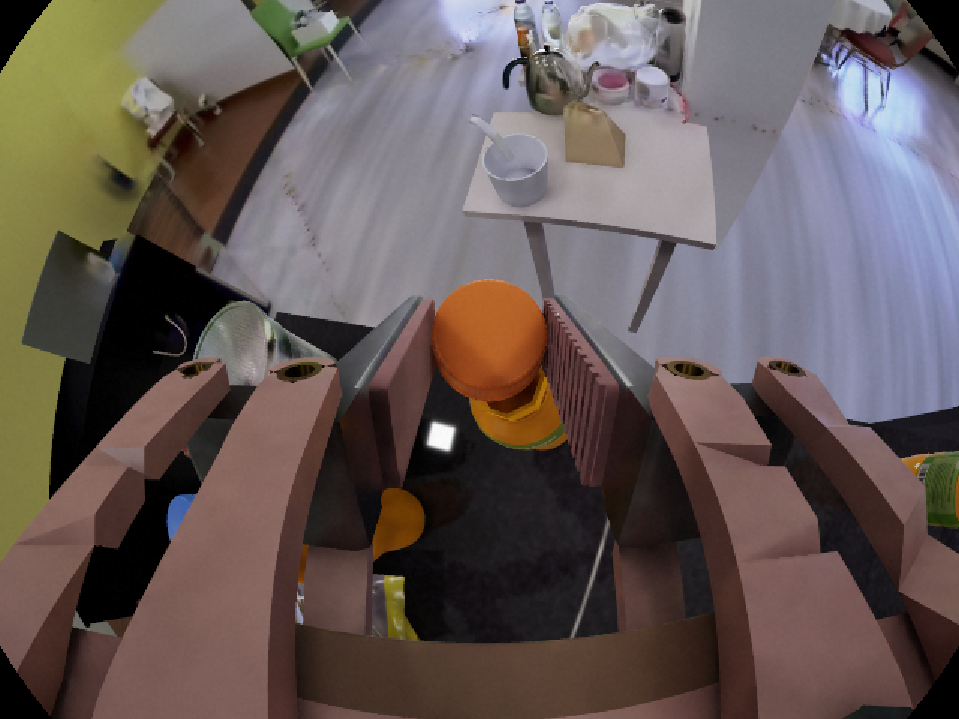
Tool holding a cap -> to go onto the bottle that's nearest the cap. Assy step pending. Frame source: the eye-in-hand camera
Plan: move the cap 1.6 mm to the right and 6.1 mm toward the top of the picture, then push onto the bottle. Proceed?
No. That move goes the wrong way. Swing the cap's tail end 13 degrees to the left, pivoting on its bottom. Shift the cap 1.6 mm to the right and 6.1 mm toward the bottom of the picture. Then slide it straight on.
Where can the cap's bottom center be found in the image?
[489, 347]
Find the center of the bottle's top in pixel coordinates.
[505, 378]
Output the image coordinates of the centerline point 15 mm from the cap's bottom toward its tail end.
[489, 333]
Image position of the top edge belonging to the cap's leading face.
[488, 297]
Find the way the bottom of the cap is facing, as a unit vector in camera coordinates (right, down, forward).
[0.02, 0.22, 0.98]
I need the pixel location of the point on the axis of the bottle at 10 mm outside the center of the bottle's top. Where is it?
[499, 372]
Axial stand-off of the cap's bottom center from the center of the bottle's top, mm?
Can't tell exactly from nearly end-on: probably 15 to 28 mm. A side view would settle it.
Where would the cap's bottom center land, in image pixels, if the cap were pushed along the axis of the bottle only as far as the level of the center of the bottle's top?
[500, 361]
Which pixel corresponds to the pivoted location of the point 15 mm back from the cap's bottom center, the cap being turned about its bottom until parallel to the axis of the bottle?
[476, 333]
